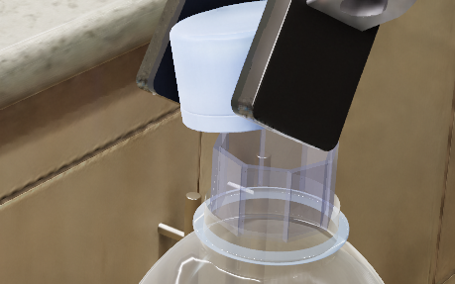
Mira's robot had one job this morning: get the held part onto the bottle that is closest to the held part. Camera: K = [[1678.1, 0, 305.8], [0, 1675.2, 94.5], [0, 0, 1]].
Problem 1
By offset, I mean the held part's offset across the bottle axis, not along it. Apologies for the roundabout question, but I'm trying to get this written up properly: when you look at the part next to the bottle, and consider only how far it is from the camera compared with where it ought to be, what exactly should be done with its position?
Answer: Move it closer to the camera

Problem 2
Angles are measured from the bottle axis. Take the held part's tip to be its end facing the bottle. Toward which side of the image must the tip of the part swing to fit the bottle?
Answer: Left

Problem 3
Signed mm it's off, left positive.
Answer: 3.7 mm

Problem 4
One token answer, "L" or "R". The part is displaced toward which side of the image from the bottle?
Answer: L

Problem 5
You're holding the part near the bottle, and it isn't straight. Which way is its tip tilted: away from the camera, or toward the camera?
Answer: toward
